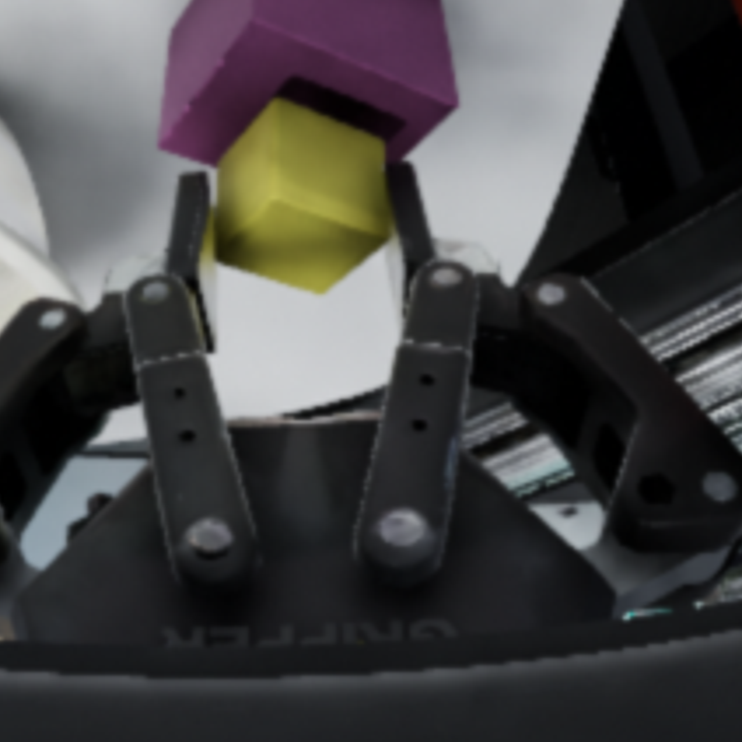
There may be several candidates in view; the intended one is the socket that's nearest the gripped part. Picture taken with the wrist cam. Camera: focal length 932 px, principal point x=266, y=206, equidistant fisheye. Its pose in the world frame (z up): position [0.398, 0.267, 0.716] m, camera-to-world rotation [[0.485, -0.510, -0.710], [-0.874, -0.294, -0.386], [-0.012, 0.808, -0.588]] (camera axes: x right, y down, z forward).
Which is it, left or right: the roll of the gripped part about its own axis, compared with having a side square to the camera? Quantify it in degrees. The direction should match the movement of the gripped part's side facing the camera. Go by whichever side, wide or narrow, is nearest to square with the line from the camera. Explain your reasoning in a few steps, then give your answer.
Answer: Across its leading end, its midline runs from x=244, y=128 to x=352, y=170
Square to the camera, that would run from x=236, y=149 to x=363, y=149
So it's rolled about 31° right
Answer: 31 degrees right

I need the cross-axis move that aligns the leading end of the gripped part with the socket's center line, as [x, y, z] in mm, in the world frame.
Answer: [5.0, -1.7, 0.0]

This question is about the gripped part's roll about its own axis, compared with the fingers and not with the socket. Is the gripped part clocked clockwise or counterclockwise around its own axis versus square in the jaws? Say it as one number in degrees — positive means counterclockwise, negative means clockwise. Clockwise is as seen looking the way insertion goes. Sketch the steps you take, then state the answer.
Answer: Across its leading end, its midline runs from x=244, y=128 to x=352, y=170
Square in the fingers, that would run from x=236, y=151 to x=363, y=148
So it's rolled about 34° clockwise
Answer: -34

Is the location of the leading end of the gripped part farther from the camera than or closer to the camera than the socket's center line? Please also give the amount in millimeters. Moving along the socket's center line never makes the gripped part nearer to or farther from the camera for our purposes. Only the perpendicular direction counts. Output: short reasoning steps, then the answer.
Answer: Leading end at x=299, y=149, socket at x=317, y=135
Gap along the axis ≈ 1.2 mm
Pushed straight in, it lands at x=299, y=145
Its miss has a component of 9.6 px farther from the camera
Scale that way ≈ 2.84 px/mm
Offset = 9.6 / 2.84 = 3.4 mm
Answer: 3.4 mm farther

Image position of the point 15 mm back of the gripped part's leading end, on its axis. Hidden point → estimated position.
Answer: x=299, y=203

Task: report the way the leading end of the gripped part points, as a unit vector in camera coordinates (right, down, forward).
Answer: [0.02, -0.81, 0.58]

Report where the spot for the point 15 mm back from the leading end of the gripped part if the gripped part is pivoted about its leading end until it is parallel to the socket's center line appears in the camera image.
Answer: x=300, y=202
